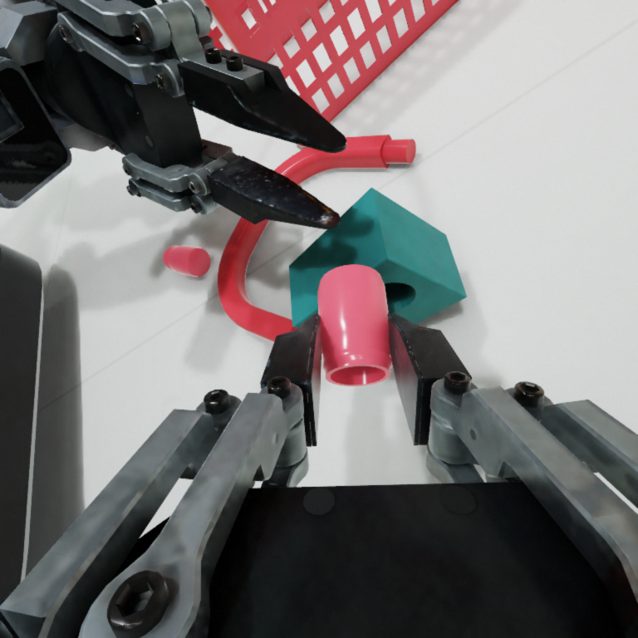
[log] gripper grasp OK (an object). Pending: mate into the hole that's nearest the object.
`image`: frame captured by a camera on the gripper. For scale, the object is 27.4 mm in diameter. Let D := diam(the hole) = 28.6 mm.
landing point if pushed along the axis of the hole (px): (349, 277)

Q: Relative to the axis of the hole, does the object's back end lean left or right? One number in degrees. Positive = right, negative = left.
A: -4

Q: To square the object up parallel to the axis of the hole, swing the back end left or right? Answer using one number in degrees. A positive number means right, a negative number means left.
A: 4

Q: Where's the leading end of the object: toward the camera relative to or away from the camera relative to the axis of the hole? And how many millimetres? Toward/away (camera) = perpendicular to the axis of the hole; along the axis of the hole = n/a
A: 24.4 mm toward

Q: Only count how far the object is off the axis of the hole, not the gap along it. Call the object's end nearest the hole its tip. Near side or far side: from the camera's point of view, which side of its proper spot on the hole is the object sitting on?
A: Near side
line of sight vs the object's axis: 55°
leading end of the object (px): (350, 280)
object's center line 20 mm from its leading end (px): (353, 322)

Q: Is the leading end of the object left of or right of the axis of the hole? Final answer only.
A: left

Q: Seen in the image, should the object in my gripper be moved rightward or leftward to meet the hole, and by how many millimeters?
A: Rightward, 13.8 mm
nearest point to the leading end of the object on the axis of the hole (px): (386, 302)
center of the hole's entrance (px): (385, 299)
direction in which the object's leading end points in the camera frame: [-0.02, -0.87, 0.48]
